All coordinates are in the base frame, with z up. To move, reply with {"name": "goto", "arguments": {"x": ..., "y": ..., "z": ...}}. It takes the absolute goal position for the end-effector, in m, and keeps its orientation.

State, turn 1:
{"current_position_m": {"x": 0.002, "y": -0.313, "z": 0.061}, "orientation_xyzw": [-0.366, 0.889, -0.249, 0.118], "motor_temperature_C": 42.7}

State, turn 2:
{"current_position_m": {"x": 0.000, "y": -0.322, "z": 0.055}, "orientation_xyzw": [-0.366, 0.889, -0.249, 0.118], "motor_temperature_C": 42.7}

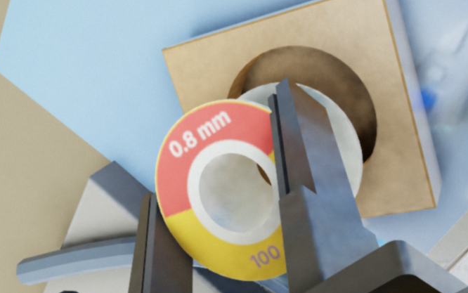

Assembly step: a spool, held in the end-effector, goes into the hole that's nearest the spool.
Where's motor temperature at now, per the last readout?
42.7 C
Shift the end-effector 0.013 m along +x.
{"name": "goto", "arguments": {"x": 0.013, "y": -0.322, "z": 0.055}}
